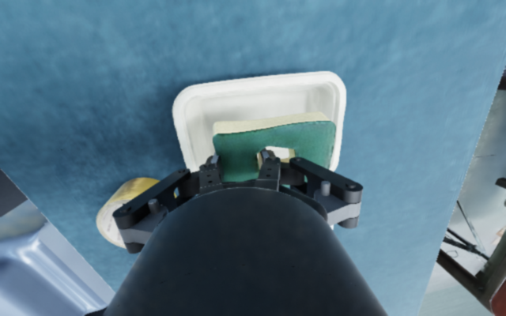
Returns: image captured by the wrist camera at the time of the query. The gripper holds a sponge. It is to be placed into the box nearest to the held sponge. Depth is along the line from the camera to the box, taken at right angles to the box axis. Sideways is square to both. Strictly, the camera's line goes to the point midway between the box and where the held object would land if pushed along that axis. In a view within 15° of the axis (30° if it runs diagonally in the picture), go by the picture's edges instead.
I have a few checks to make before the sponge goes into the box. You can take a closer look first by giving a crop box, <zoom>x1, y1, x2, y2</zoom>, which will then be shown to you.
<zoom>60, 0, 370, 310</zoom>
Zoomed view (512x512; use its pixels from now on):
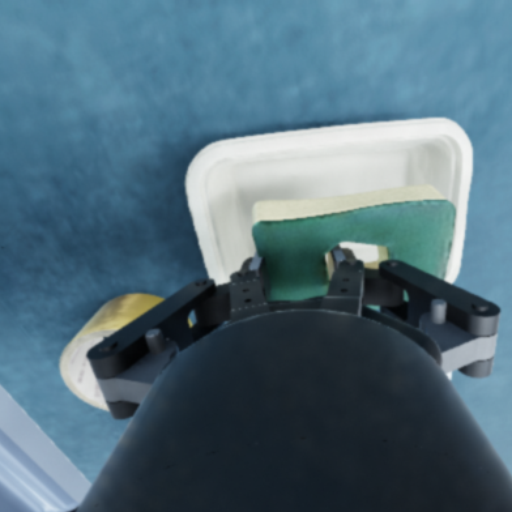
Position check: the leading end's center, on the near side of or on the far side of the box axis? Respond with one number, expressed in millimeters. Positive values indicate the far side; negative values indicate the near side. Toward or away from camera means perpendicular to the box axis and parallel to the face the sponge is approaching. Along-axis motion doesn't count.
+6.2
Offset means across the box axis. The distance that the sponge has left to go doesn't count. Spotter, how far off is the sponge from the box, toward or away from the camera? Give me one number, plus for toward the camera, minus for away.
-6.2 mm
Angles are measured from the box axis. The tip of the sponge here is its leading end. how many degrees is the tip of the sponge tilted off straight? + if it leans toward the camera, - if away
+6°
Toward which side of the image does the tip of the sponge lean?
Right
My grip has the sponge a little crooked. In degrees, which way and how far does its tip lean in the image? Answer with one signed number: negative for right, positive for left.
-5°
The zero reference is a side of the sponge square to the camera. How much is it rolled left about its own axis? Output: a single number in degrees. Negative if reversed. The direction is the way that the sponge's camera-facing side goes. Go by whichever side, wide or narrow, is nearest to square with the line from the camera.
-13
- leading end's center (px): (344, 245)
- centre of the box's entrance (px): (338, 230)
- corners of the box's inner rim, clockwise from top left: (192, 157), (466, 131), (448, 285), (230, 314)
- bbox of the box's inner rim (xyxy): [192, 131, 466, 314]
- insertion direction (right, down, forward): [-0.12, -0.42, 0.90]
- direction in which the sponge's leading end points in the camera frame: [-0.08, -0.54, 0.84]
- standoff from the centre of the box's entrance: 12.6 mm
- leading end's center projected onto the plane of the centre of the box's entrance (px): (341, 238)
